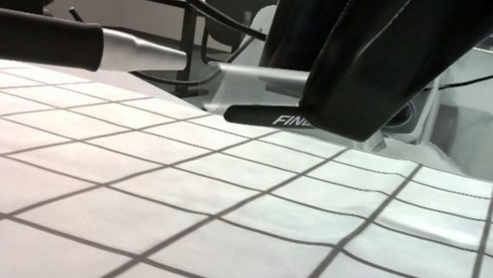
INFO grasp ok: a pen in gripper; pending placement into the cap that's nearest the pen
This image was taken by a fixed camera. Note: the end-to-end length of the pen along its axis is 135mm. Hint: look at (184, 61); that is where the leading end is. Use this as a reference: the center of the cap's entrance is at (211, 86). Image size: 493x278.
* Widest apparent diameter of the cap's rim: 46 px
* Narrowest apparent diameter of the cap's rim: 24 px
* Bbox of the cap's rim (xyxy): [199, 63, 224, 110]
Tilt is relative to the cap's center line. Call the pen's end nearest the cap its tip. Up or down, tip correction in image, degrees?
Up 3°
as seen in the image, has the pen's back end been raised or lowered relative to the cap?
it's been raised.
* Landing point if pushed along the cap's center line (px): (195, 62)
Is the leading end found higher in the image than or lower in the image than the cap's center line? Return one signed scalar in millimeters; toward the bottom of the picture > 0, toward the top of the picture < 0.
-4.6
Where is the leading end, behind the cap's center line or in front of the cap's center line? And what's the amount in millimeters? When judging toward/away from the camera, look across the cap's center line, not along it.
Behind, 6.6 mm
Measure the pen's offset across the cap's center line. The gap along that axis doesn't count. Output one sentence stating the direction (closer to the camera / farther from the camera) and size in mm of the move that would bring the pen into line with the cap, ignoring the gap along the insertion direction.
Move it 6.6 mm closer to the camera.
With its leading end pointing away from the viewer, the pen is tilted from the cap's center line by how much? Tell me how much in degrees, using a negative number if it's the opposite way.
-10
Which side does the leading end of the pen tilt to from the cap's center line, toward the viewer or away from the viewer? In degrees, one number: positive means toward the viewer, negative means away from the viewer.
10
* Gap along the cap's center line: 2.2 mm
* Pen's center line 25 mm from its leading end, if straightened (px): (38, 46)
